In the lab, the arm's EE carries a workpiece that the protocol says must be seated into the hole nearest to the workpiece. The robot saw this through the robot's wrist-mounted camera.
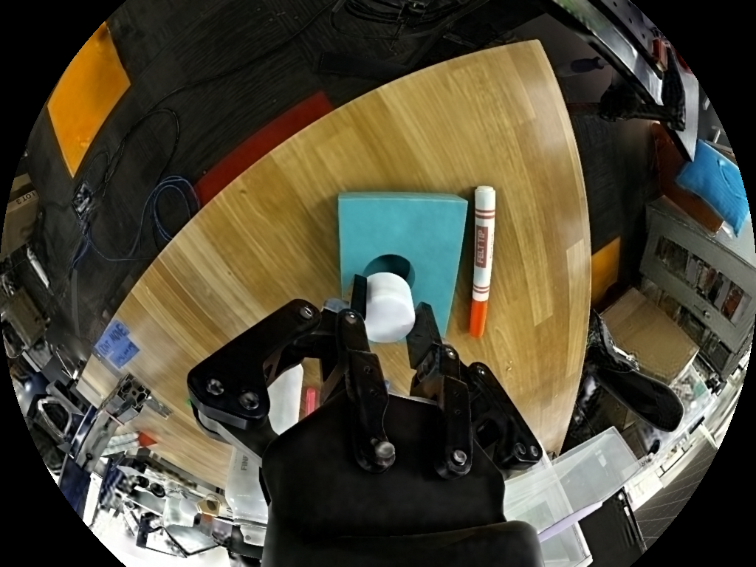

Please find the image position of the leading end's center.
(383, 296)

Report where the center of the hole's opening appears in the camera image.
(388, 279)

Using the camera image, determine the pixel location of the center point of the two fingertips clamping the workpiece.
(385, 300)

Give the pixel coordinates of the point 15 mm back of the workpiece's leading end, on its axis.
(384, 310)

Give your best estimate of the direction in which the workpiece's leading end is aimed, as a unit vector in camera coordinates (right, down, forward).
[-0.01, -0.51, 0.86]

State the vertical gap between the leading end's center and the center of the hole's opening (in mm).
15.9

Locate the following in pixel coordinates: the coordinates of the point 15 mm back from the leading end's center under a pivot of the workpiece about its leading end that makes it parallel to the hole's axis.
(387, 310)

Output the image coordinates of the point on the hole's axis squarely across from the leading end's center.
(392, 291)

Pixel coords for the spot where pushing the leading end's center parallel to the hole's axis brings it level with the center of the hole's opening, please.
(380, 283)

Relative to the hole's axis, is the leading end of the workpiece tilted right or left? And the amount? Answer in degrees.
6° right

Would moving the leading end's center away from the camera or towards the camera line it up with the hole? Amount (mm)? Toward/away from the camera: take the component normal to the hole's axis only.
1.9 mm towards
